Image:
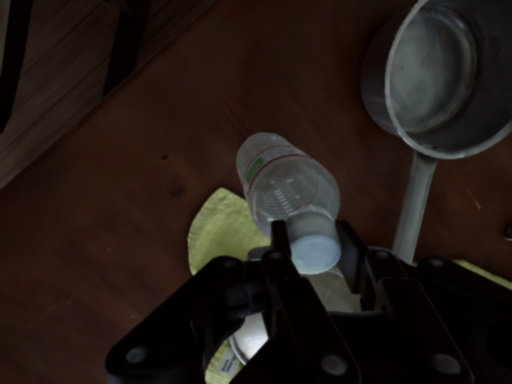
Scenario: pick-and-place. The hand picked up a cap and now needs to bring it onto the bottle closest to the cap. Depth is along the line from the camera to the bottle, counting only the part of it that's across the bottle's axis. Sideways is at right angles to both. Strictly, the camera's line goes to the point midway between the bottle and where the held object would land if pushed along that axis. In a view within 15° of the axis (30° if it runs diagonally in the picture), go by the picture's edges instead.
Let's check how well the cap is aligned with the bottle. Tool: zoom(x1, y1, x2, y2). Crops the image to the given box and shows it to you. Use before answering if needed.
zoom(240, 170, 350, 280)
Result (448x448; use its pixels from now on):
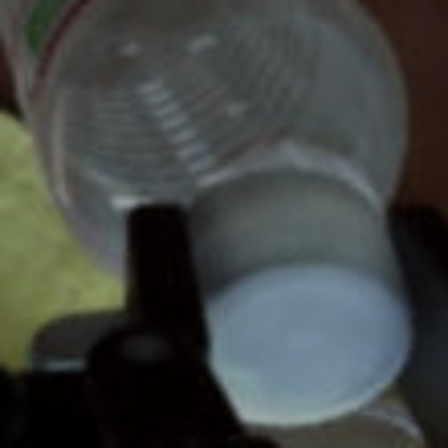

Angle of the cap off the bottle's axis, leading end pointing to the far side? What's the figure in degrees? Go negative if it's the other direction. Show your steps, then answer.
Leading end at x=274, y=256
10 mm back along its center line: x=286, y=309
If it were straight, that would be at x=297, y=291
The difference has a component of 10.9 px to the far side
At about 6.89 px/mm, that's 10.9 / 6.89 = 1.6 mm
Its tail end leans asin(1.6 / 10) = 9° that way, so its leading end points to the near side
Answer: -9

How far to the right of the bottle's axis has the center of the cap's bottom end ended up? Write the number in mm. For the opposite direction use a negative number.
-4.4

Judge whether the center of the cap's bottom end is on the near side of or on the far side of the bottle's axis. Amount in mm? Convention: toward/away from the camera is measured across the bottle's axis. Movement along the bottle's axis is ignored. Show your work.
Leading end at x=274, y=256, bottle at x=310, y=251
Gap along the axis ≈ 8.2 mm
Pushed straight on, it lands at x=257, y=230
Its miss has a component of 47.1 px to the near side
Scale that way ≈ 6.32 px/mm
Offset = 47.1 / 6.32 = 7.5 mm
Answer: Near side, 7.5 mm
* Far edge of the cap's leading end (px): x=327, y=324
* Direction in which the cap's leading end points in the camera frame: [-0.02, -0.56, 0.83]
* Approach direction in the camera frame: [-0.13, -0.31, 0.94]
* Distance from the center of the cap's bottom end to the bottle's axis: 8.7 mm
